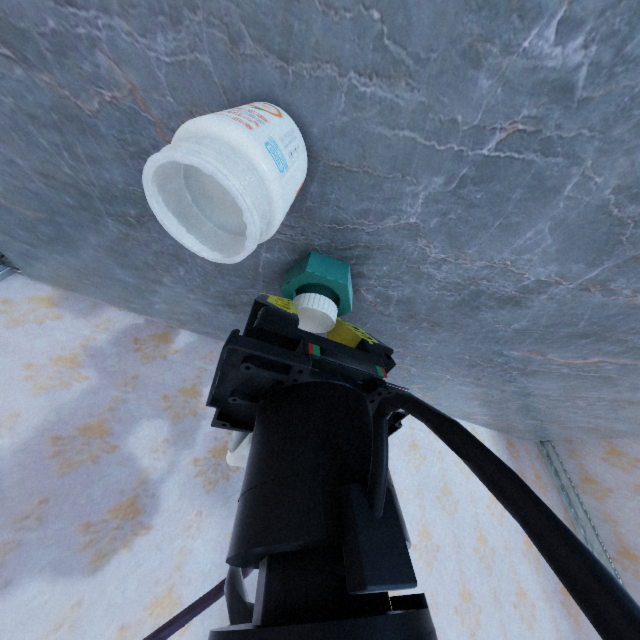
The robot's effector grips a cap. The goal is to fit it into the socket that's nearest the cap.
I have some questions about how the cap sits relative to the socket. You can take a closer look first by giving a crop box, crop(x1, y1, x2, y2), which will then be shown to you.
crop(270, 260, 370, 360)
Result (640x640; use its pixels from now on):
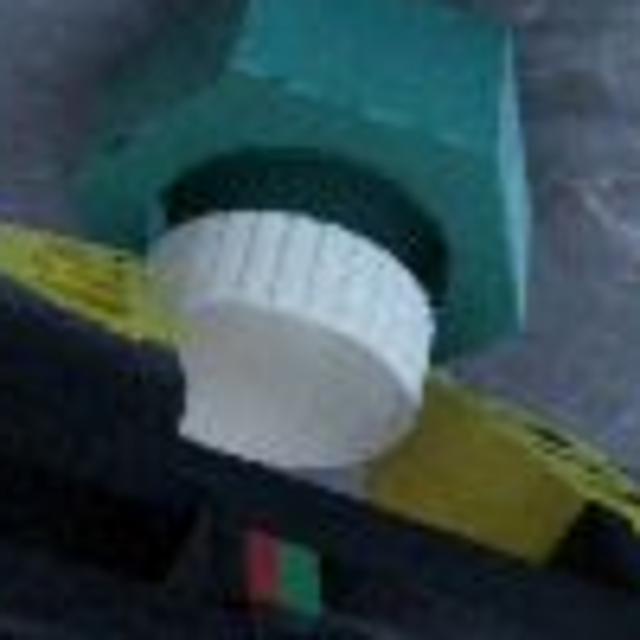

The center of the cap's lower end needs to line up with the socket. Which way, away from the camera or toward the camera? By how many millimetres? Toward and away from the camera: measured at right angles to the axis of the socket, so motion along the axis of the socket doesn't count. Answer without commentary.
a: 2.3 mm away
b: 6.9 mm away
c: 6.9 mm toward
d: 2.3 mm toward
c

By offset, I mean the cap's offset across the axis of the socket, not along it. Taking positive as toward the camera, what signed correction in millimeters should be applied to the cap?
+6.9 mm

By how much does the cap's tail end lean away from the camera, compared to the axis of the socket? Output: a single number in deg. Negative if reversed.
5

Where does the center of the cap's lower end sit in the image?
x=287, y=307

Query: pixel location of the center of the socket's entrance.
x=298, y=262

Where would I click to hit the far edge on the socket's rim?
x=279, y=354

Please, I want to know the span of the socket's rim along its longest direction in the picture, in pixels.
306 px

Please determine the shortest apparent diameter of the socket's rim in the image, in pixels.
207 px

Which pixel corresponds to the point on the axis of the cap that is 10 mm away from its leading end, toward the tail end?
x=273, y=365

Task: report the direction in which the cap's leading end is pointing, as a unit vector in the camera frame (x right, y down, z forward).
[0.18, -0.83, 0.53]

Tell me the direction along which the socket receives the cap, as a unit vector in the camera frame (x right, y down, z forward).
[0.14, -0.79, 0.60]

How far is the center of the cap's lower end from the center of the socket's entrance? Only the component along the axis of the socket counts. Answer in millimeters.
2.6 mm

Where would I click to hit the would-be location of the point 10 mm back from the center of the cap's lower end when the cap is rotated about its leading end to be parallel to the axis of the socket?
x=276, y=361

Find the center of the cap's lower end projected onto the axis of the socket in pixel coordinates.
x=295, y=276

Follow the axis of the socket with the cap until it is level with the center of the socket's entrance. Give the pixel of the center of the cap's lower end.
x=290, y=294

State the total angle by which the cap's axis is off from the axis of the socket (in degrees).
6°
